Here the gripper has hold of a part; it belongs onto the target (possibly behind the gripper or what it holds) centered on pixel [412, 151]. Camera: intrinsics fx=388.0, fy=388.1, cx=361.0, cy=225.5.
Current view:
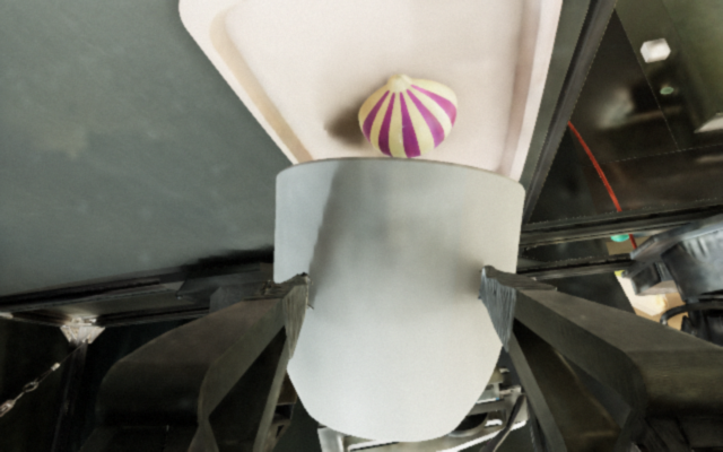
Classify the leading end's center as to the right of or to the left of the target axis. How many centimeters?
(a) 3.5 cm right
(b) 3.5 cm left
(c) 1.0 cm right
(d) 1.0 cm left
d
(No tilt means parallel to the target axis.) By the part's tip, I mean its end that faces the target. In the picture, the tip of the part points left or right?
right
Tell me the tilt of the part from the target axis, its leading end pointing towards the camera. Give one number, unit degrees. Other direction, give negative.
15
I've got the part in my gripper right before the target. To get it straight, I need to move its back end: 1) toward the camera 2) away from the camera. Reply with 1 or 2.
1
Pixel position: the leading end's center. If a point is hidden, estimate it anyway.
(397, 189)
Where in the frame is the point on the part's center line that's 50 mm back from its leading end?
(390, 284)
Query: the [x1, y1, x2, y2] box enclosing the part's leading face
[277, 153, 524, 209]
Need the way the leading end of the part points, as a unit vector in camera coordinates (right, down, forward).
[0.08, -0.99, 0.12]
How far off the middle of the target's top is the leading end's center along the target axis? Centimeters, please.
2.3 cm
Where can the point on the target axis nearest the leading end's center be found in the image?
(416, 188)
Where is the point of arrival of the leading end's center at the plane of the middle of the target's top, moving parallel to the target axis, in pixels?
(393, 152)
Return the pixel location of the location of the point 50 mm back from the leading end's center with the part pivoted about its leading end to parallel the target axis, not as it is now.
(407, 281)
